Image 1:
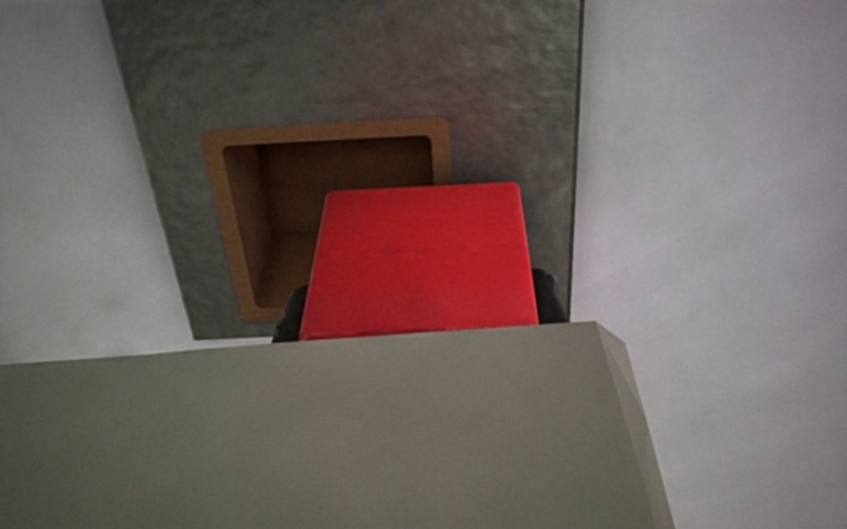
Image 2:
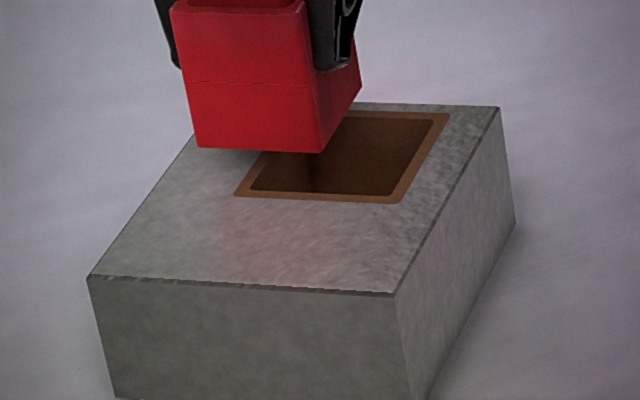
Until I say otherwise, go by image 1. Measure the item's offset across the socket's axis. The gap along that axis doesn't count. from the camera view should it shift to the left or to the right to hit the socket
to the left

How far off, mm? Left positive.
-16.1 mm

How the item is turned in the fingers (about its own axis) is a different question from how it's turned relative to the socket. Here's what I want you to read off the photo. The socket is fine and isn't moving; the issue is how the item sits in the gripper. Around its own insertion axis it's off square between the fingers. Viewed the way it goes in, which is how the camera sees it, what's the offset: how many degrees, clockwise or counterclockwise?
2 degrees clockwise

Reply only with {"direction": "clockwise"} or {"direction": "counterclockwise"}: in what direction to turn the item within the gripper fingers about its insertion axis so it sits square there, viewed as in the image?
{"direction": "counterclockwise"}

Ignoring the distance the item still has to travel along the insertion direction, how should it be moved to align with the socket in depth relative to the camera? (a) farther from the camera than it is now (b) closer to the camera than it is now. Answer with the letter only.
b

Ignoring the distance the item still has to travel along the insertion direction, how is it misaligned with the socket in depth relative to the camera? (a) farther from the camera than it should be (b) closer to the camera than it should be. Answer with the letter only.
a
